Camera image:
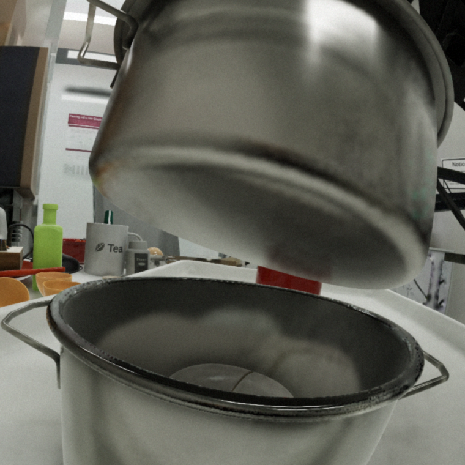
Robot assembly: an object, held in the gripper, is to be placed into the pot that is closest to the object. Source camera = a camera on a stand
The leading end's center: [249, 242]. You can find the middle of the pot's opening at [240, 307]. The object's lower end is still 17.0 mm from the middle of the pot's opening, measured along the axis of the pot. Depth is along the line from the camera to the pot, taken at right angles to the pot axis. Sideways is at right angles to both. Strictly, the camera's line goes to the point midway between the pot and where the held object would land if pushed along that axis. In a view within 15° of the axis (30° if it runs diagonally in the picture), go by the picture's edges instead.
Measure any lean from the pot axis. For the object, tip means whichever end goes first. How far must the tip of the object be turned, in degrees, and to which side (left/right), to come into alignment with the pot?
11 degrees, right
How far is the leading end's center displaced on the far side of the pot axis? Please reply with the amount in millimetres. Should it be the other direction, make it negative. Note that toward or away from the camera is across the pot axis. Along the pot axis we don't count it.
-1.6
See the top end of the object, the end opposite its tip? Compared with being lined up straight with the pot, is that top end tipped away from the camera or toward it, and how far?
Away from the camera, 12 degrees.
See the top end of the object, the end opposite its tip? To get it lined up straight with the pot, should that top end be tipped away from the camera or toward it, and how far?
Toward the camera, 12 degrees.
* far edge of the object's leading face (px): [243, 261]
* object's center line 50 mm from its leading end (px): [282, 86]
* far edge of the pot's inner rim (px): [244, 283]
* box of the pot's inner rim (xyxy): [62, 277, 411, 394]
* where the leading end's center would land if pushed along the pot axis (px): [241, 309]
